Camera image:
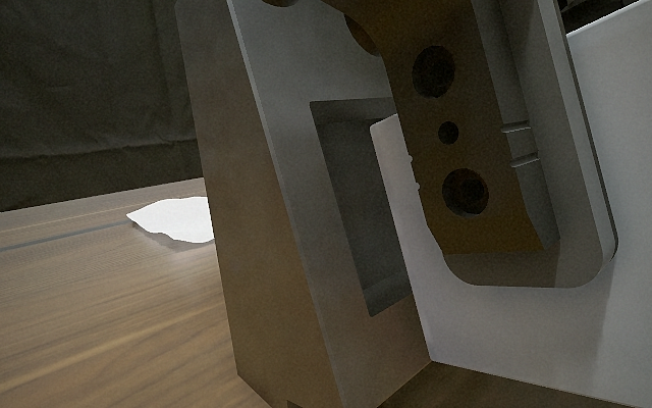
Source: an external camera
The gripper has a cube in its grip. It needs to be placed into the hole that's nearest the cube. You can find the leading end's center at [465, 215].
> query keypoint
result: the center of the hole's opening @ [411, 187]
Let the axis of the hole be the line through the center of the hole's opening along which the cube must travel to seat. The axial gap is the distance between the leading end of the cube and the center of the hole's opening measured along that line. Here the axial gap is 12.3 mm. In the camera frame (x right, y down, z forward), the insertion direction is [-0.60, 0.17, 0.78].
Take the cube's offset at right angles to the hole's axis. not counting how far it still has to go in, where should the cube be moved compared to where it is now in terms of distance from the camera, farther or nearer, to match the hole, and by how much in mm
nearer, 3 mm

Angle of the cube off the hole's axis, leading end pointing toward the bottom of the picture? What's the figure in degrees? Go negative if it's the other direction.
-1

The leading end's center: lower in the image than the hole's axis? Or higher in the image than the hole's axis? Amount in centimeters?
Lower, 1.0 cm

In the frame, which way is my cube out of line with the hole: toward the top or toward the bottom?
bottom

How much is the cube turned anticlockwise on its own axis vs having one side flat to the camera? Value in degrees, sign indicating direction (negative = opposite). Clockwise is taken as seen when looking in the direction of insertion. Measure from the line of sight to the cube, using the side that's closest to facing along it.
8

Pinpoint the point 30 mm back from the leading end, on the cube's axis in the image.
[608, 193]

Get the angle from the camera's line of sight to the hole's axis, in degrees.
52°

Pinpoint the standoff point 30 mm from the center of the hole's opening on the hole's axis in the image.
[522, 158]

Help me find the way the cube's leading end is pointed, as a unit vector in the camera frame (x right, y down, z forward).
[-0.59, 0.16, 0.79]

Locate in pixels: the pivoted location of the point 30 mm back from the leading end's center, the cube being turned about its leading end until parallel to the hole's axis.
[608, 191]

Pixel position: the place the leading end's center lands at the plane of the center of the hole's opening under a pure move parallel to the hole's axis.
[426, 221]
